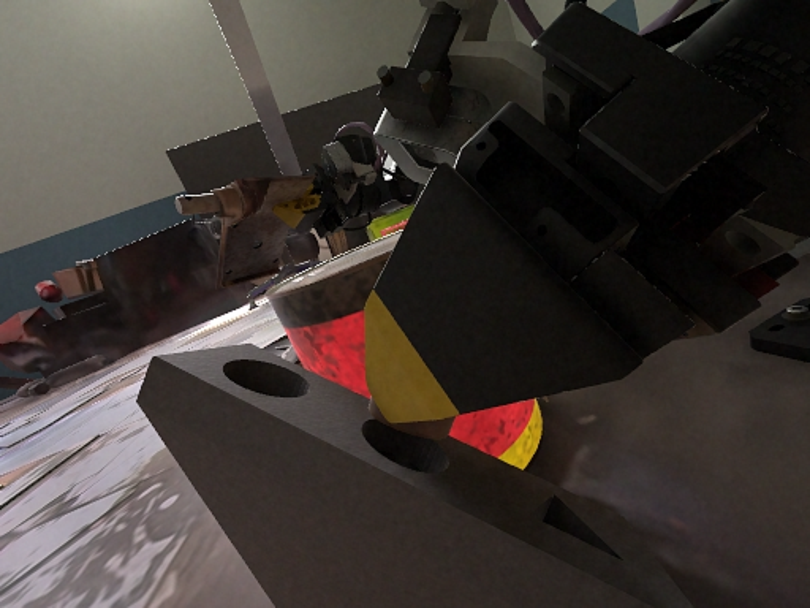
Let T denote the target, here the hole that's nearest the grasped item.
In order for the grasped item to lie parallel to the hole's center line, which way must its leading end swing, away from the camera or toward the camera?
away
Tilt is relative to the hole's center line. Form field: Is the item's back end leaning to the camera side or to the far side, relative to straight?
The back end leans 9° to the far side.
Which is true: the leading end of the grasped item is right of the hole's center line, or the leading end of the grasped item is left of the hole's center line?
left
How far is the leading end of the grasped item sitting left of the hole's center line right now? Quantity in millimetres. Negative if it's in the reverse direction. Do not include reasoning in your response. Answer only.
2
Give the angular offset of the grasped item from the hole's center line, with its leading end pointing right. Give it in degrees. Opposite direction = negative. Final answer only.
5
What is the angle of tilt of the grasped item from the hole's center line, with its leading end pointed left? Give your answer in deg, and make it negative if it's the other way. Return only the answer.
-5
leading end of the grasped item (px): (407, 423)
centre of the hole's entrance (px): (405, 442)
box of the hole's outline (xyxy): [361, 418, 448, 473]
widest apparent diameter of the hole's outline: 95 px
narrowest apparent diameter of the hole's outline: 40 px
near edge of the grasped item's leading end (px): (402, 432)
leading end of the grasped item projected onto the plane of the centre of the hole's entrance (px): (400, 440)
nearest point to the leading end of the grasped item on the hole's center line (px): (411, 426)
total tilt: 10°
